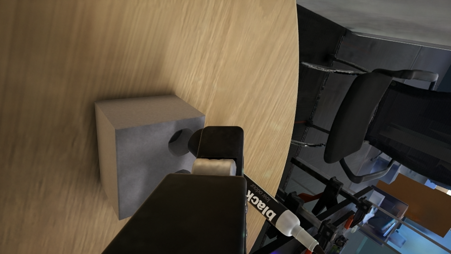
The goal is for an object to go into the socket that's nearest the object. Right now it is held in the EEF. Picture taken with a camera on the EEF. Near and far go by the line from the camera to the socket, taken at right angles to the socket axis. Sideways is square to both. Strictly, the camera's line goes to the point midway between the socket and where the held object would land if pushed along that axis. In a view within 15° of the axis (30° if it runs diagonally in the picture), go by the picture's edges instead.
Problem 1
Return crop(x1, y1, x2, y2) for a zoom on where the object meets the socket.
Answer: crop(140, 70, 240, 170)
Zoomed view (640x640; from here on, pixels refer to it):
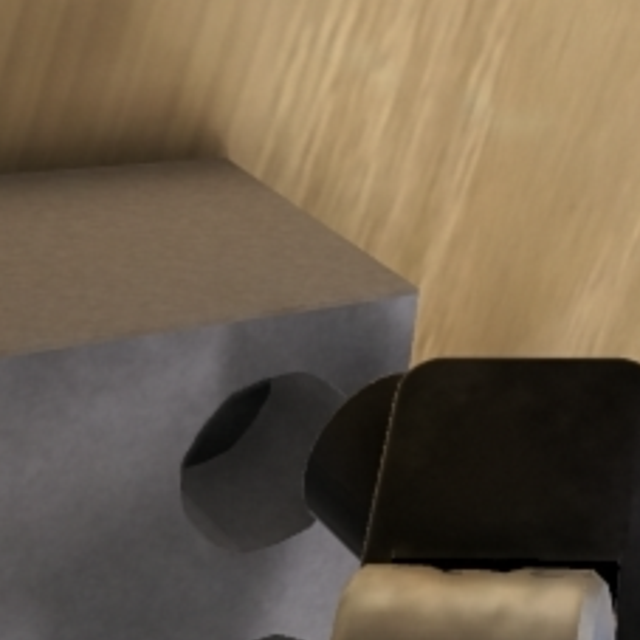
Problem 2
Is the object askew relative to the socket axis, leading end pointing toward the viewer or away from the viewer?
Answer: Toward
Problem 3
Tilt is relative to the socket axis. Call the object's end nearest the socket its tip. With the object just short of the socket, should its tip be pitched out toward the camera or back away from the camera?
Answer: Back away from the camera
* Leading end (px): (371, 447)
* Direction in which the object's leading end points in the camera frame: [-0.70, -0.49, 0.52]
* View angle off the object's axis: 56 deg
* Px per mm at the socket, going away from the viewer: 7.8
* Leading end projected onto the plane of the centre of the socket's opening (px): (317, 402)
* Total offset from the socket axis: 7 mm
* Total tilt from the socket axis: 11 deg
